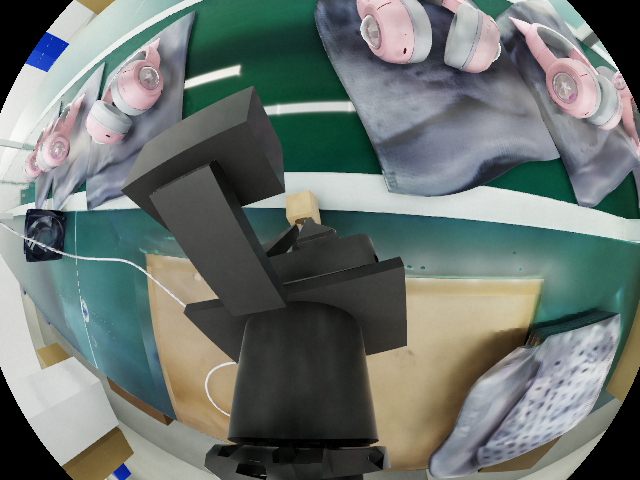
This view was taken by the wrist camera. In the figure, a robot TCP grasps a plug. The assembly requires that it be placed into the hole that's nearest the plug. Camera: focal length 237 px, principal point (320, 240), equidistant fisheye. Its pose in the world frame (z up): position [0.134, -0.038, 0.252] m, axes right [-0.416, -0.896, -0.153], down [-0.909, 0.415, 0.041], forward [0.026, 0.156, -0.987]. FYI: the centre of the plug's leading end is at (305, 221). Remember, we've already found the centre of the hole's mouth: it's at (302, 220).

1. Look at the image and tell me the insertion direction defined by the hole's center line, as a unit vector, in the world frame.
[0.81, -0.16, -0.56]

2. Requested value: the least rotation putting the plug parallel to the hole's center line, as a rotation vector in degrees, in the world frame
[-2, -6, -1]

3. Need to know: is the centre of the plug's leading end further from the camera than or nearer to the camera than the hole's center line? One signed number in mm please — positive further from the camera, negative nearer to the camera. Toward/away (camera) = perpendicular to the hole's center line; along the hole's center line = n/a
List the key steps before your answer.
Leading end at (305, 221), hole at (302, 220)
Gap along the axis ≈ 3.8 mm
Pushed straight in, it lands at (305, 217)
Its miss has a component of 2.5 px nearer to the camera
Scale that way ≈ 0.72 px/mm
Offset = 2.5 / 0.72 = 3.5 mm
Answer: -3.5

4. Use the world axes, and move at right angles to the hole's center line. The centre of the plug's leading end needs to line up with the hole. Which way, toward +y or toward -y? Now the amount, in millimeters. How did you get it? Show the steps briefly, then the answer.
Move to the right ≈ -2.6 mm, along [-0.33, -0.92, -0.22]
Move further from the camera ≈ 3.5 mm, along [-0.48, 0.36, -0.80]
y: -2.6 × -0.92 + 3.5 × 0.36 = 3.7 mm
Answer: +y, 3.7 mm

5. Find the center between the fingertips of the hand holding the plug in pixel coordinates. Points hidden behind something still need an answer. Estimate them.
(304, 227)

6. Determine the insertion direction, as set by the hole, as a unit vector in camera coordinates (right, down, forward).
[-0.11, -0.83, 0.55]

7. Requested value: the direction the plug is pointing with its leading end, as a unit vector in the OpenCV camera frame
[-0.11, -0.76, 0.64]

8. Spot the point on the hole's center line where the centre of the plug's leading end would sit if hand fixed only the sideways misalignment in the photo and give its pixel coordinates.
(302, 224)
